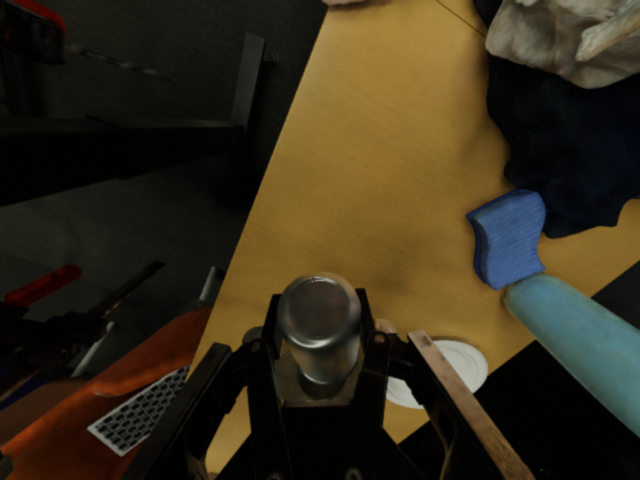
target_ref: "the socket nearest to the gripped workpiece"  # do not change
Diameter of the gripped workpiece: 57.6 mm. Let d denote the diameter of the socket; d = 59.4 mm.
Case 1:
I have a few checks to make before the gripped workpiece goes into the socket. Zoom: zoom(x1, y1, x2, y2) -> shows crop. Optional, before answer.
zoom(180, 190, 450, 460)
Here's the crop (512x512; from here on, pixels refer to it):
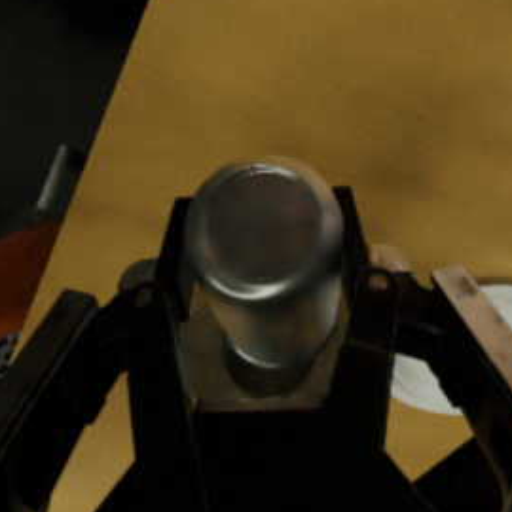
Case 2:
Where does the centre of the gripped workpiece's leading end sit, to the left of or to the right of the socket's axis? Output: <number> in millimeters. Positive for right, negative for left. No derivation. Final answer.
+9.9
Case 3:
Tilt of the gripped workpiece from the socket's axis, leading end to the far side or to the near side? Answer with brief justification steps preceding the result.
Leading end at (278, 298)
50 mm back along its center line: (269, 257)
If it were straight, that would be at (267, 243)
The difference has a component of 13.4 px to the near side
At about 2.42 px/mm, that's 13.4 / 2.42 = 5.5 mm
Its tail end leans asin(5.5 / 50) = 6° that way, so its leading end points to the far side
Final answer: far side
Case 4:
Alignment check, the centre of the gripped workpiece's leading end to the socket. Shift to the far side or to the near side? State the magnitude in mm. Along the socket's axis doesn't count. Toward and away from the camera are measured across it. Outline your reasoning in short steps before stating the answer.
Leading end at (278, 298), socket at (269, 341)
Gap along the axis ≈ 86.7 mm
Pushed straight in, it lands at (290, 359)
Its miss has a component of 23.8 px to the near side
Scale that way ≈ 1.8 px/mm
Offset = 23.8 / 1.8 = 13.2 mm
Final answer: far side, 13.2 mm
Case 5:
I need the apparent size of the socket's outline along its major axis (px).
106 px
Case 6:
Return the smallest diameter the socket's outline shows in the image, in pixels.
96 px
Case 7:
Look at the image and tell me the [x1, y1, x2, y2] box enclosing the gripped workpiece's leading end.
[216, 238, 340, 370]
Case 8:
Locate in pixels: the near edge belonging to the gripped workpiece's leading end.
(295, 367)
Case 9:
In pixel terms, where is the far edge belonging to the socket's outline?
(258, 294)
